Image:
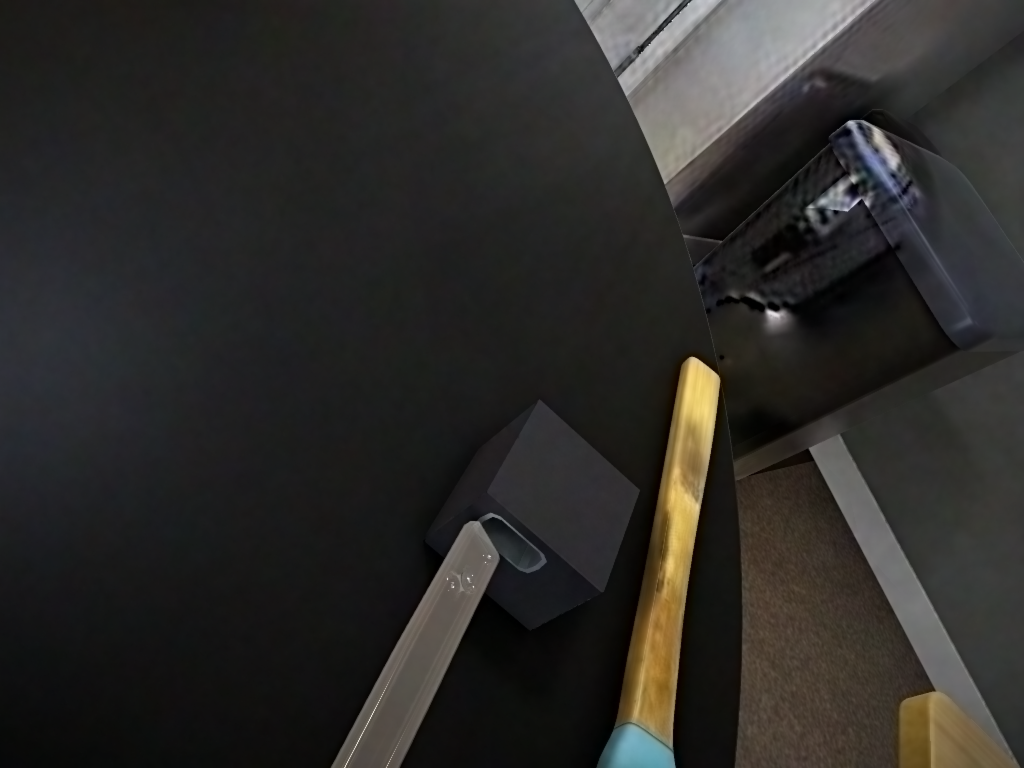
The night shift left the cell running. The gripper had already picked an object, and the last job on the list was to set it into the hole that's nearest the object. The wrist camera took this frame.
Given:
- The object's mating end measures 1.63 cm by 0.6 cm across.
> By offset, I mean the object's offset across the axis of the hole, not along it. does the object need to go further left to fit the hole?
no
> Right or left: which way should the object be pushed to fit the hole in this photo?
It should be pushed to the right.
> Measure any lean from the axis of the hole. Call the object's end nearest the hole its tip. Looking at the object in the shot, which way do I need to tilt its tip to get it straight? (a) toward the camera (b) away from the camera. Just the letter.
a
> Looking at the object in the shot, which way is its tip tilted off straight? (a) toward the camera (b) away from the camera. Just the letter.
b
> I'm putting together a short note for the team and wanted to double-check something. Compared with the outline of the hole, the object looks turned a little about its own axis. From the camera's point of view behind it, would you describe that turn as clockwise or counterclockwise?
Clockwise
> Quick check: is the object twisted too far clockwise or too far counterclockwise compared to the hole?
clockwise
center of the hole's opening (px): (509, 543)
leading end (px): (483, 538)
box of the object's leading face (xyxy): [467, 518, 500, 559]
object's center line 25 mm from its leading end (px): (454, 594)
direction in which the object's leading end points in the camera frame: [0.30, -0.46, 0.83]
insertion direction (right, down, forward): [0.35, -0.55, 0.76]
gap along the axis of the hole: 3.1 mm
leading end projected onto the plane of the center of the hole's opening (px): (487, 531)
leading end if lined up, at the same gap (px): (506, 550)
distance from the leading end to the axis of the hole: 7.6 mm
